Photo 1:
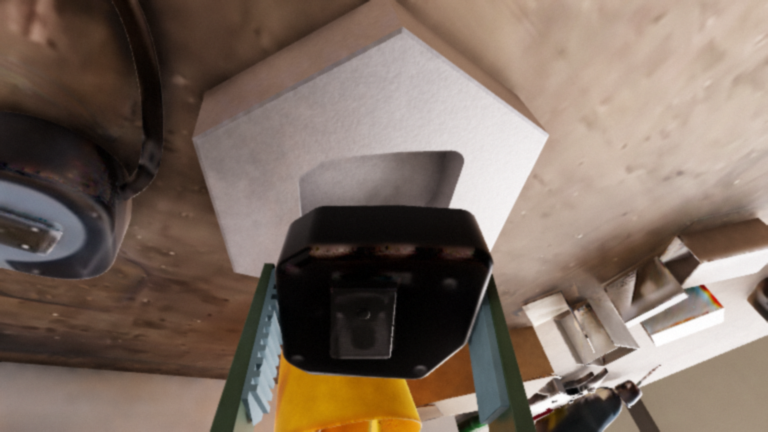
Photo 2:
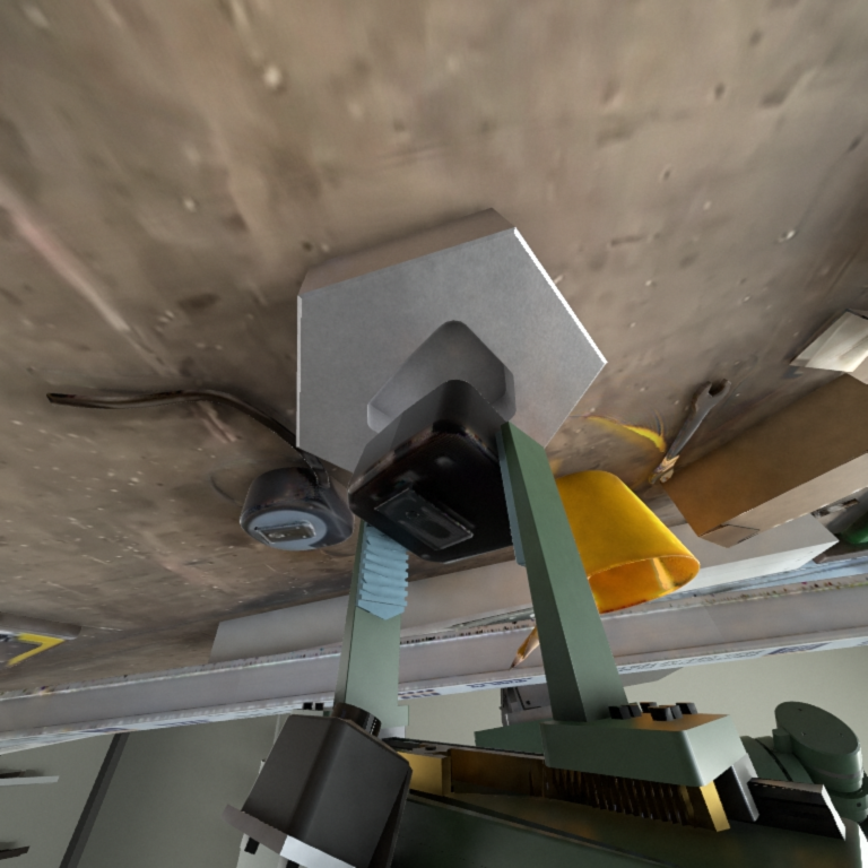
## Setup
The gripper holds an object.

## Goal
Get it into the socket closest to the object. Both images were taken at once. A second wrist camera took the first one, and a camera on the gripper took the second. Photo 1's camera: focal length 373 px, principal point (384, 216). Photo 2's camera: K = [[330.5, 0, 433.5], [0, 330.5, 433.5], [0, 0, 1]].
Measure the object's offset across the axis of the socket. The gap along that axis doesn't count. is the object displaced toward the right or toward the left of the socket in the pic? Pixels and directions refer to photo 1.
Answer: toward the left
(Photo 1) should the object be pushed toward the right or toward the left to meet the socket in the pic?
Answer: toward the right
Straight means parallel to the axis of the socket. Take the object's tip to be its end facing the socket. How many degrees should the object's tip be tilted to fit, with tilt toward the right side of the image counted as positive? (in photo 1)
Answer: -7°
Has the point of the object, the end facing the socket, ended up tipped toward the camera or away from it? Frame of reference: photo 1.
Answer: Away from it
